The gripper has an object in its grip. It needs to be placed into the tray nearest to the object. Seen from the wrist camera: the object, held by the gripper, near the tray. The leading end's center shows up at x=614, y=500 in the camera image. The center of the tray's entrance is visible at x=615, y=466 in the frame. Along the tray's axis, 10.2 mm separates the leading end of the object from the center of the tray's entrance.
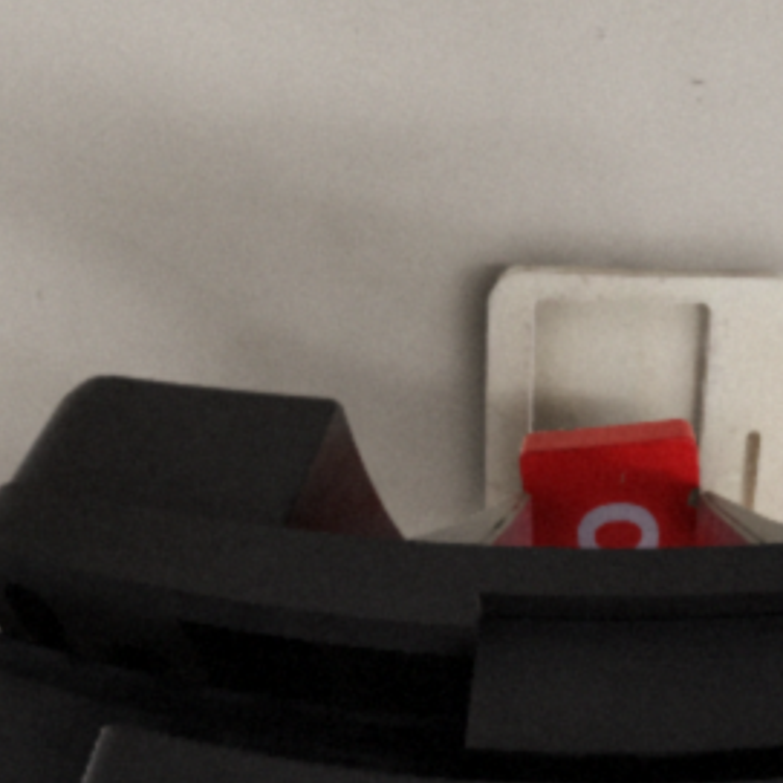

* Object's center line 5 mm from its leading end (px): x=615, y=512
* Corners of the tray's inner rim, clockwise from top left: x=532, y=297, x=713, y=302, x=688, y=608, x=525, y=604
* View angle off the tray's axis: 25°
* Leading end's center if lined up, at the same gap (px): x=616, y=488
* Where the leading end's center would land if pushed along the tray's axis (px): x=613, y=478
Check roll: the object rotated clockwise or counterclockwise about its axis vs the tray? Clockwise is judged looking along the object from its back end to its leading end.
Counterclockwise
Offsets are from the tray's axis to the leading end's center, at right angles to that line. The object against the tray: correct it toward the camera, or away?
toward the camera
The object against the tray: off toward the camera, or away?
away
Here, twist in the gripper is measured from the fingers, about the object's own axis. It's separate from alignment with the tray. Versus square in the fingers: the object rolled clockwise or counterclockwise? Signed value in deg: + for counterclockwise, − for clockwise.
6
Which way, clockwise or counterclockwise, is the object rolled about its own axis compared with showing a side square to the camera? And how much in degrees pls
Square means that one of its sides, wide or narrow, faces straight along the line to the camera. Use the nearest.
Counterclockwise, 4°
